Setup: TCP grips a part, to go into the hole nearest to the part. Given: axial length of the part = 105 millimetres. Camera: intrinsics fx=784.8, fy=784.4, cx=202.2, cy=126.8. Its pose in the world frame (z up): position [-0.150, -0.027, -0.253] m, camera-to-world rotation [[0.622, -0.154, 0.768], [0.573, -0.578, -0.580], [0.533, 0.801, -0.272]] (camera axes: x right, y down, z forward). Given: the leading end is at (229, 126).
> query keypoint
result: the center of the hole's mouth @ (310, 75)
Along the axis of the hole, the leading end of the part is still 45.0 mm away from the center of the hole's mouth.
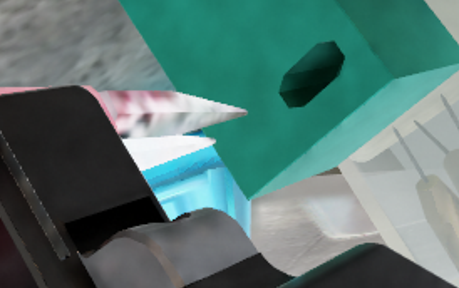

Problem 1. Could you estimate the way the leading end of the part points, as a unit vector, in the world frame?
[0.99, -0.01, 0.12]
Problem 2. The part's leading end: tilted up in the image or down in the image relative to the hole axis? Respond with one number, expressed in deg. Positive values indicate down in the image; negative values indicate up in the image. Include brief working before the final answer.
Leading end at (229, 126)
30 mm back along its center line: (123, 135)
If it were straight, that would be at (131, 152)
The difference has a component of 18.4 px up in the image
At about 5.51 px/mm, that's 18.4 / 5.51 = 3.3 mm
Its back end leans asin(3.3 / 30) = 6° that way, so its leading end points down in the image
So: 6
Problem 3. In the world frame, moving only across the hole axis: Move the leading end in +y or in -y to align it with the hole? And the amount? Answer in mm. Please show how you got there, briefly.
Move down in the image ≈ -7.5 mm, along [0.00, -0.45, 0.89]
Move away from the camera ≈ 5.5 mm, along [0.00, -0.89, -0.45]
y: -7.5 × -0.45 + 5.5 × -0.89 = -1.5 mm
So: -y, 1.5 mm
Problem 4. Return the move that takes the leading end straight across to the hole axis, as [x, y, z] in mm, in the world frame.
[0.0, -1.6, -9.2]
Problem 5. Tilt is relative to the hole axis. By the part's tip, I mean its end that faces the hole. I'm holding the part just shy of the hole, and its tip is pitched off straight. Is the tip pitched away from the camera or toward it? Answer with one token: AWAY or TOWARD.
TOWARD
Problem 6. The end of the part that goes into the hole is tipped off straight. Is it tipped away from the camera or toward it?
toward
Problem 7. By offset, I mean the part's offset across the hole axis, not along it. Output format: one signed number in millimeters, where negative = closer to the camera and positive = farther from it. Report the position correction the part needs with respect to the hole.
5.5
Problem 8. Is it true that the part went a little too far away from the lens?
No
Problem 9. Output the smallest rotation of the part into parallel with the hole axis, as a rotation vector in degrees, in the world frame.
[0, 7, 1]
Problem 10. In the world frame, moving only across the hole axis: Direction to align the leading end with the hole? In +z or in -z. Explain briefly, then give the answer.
Move down in the image ≈ -7.5 mm, along [0.00, -0.45, 0.89]
Move away from the camera ≈ 5.5 mm, along [0.00, -0.89, -0.45]
z: -7.5 × 0.89 + 5.5 × -0.45 = -9.2 mm
So: -z
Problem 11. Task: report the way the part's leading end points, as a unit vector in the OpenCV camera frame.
[0.67, -0.05, 0.74]
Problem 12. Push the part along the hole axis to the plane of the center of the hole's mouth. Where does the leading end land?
(335, 99)
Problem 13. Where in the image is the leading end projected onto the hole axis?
(202, 96)
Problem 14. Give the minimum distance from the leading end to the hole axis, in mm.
9.3 mm
